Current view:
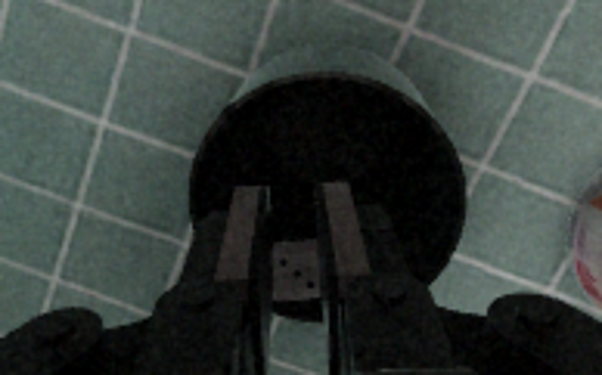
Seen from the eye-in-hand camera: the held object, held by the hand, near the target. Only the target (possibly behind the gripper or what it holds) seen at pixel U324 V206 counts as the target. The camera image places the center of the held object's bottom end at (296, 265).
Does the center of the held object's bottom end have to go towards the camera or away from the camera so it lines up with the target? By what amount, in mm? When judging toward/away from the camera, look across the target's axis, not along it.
Away, 1 mm

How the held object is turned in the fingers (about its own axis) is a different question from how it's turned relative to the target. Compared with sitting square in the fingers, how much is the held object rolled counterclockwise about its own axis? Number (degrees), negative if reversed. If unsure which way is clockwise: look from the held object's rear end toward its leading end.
+4

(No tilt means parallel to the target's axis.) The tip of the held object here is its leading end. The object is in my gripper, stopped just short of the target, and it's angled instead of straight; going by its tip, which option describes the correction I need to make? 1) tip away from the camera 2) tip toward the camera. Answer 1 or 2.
2

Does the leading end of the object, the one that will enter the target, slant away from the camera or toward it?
away

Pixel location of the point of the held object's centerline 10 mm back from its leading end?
(296, 272)

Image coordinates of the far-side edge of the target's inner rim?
(315, 318)

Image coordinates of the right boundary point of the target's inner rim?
(459, 217)

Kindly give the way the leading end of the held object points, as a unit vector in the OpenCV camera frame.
[0.04, 0.09, 0.99]

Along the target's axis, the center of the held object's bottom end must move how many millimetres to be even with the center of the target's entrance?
34 mm

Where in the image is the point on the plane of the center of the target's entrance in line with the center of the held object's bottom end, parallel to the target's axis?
(304, 201)

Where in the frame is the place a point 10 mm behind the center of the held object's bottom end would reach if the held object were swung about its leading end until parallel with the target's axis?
(294, 291)
